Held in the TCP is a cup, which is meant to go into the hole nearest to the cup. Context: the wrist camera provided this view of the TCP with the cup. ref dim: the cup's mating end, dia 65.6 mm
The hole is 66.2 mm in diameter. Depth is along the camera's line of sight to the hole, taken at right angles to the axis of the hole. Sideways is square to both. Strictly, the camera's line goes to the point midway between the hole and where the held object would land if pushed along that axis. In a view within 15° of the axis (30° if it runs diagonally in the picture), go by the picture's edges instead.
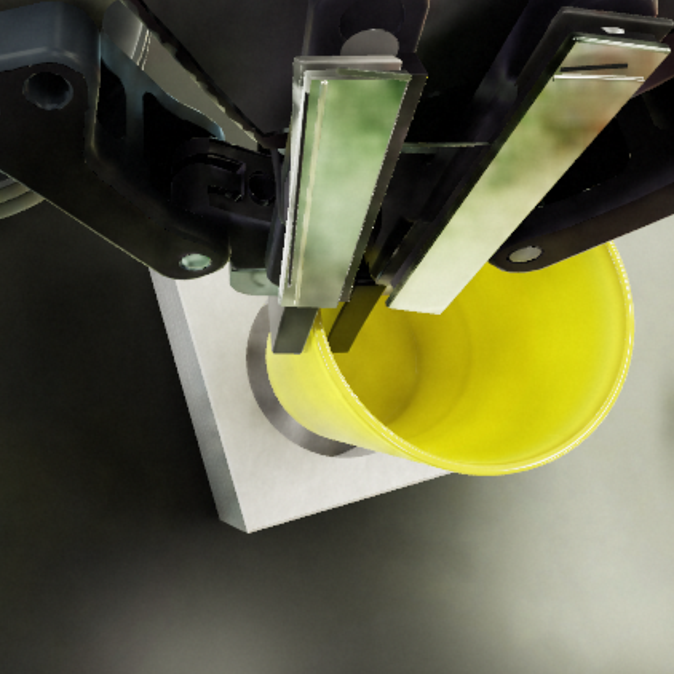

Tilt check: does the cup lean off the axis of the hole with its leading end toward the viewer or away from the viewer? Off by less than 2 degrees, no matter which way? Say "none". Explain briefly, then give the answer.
If it were straight, the cup would be seen about 20° from end-on
It's seen about 23° from end-on
Its rear end leans 23 - 20 = 3° away from the viewer, so its leading end points toward the viewer
Final answer: toward
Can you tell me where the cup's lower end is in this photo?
(343, 360)
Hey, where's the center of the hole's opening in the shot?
(341, 360)
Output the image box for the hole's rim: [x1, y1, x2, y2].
[246, 266, 435, 457]
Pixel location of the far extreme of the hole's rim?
(425, 322)
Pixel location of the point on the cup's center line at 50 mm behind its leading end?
(410, 329)
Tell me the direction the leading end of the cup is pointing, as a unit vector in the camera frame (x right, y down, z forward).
[-0.12, 0.17, 0.98]
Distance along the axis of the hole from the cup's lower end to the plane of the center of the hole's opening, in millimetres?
2.0 mm
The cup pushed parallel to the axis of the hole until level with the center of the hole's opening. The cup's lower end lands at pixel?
(341, 361)
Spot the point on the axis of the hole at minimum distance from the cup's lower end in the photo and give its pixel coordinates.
(343, 359)
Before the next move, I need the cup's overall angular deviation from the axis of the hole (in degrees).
3 degrees
